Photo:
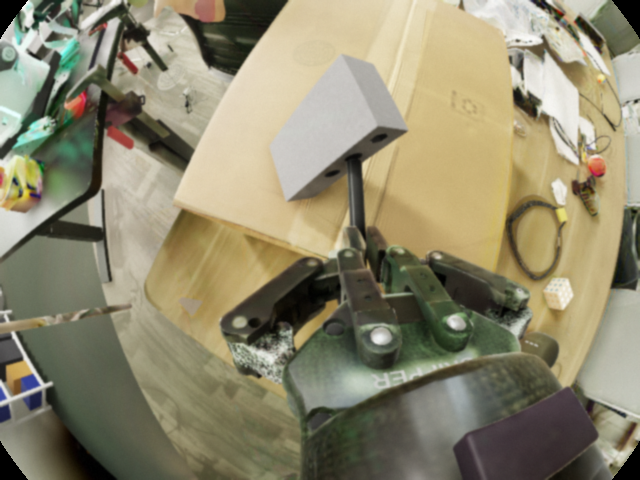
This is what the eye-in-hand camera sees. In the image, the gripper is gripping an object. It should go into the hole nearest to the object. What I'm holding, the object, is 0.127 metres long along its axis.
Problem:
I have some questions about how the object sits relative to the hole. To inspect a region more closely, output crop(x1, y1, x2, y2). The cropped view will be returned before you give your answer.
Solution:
crop(300, 140, 400, 240)
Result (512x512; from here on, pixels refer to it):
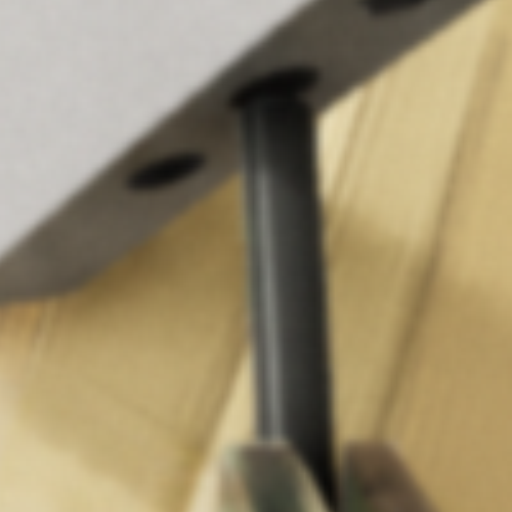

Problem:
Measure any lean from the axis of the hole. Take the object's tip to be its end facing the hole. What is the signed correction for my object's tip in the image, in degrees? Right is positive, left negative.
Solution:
-16°

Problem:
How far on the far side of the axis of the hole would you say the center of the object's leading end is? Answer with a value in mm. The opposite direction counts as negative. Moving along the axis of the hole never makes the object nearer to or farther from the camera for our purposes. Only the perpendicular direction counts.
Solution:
2.1

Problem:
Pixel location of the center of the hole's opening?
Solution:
(273, 89)

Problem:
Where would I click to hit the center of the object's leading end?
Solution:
(276, 102)

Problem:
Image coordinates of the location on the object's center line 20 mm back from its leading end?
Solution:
(286, 246)

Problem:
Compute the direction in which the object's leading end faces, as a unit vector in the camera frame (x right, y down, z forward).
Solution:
[-0.04, -1.00, 0.00]

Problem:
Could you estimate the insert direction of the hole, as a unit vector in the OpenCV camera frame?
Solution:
[-0.31, -0.95, 0.08]

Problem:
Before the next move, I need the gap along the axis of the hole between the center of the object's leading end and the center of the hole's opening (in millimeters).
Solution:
1.1

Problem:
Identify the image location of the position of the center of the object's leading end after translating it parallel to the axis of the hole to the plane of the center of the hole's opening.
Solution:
(273, 95)
